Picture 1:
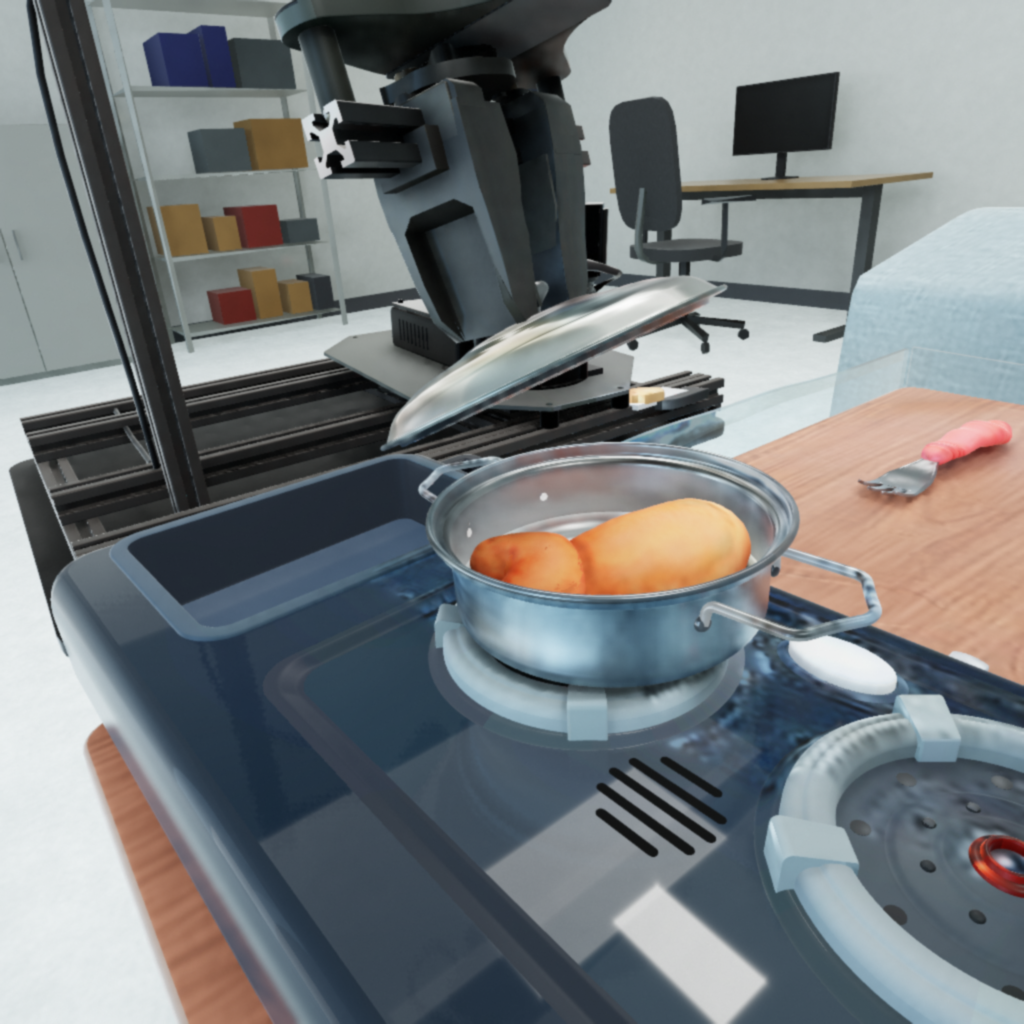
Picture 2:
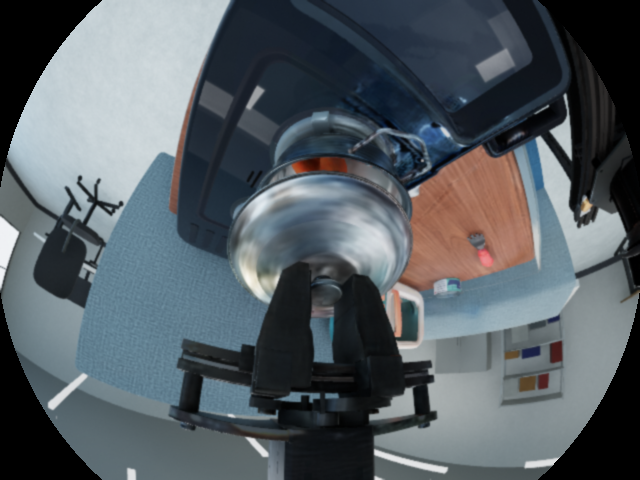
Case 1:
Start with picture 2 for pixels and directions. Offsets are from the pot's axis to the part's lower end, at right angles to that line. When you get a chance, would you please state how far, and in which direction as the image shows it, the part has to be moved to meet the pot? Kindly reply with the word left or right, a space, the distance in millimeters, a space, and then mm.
right 3.1 mm
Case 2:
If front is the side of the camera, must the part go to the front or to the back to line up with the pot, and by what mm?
To the back, 13.5 mm.
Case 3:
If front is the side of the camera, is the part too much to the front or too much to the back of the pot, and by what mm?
Too much to the front, 13.5 mm.
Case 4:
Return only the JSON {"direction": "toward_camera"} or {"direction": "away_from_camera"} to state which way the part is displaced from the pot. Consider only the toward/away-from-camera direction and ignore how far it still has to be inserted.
{"direction": "toward_camera"}
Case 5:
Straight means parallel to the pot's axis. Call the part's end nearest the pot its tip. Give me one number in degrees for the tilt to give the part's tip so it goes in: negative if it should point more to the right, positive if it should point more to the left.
-8°
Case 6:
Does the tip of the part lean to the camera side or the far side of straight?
It leans to the far side, by 25°.
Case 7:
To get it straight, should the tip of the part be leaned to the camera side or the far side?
Lean it 25° to the camera side.
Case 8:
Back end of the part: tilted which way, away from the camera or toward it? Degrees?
Toward the camera, 25°
